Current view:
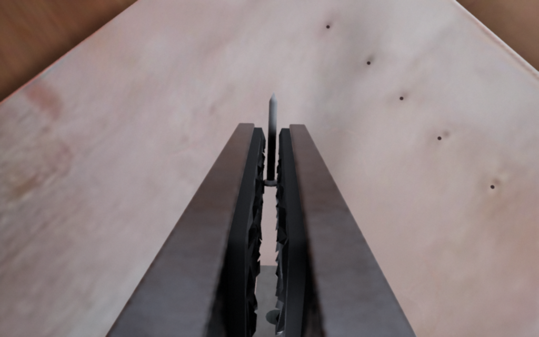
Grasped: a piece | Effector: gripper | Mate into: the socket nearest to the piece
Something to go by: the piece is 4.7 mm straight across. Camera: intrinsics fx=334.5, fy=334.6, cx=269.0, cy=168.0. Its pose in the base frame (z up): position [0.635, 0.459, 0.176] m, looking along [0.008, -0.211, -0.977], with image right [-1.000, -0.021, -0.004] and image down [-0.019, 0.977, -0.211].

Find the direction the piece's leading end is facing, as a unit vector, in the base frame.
[0.02, 0.90, -0.43]

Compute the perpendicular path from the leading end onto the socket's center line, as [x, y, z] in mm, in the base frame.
[-2.7, -0.6, -1.3]

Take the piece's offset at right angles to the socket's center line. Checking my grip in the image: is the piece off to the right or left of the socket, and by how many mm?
Left, 3 mm

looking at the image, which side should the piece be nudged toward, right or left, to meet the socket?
right

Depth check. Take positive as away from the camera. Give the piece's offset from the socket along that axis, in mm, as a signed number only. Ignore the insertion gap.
-2

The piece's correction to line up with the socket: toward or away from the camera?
Away

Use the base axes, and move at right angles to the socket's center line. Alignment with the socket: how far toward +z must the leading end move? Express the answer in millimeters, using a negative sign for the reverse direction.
-1

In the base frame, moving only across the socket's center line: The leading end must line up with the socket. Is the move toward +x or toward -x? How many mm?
-x, 3 mm

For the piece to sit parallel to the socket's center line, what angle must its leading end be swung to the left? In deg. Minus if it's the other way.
-0.9
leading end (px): (270, 184)
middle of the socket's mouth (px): (277, 317)
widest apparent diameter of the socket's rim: 23 px
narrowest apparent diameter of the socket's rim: 15 px
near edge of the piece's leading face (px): (270, 186)
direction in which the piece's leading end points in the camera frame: [-0.03, 0.97, 0.23]
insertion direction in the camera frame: [-0.02, 0.97, 0.23]
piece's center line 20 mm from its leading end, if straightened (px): (271, 107)
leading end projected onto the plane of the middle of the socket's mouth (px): (267, 320)
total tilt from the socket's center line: 1.0°
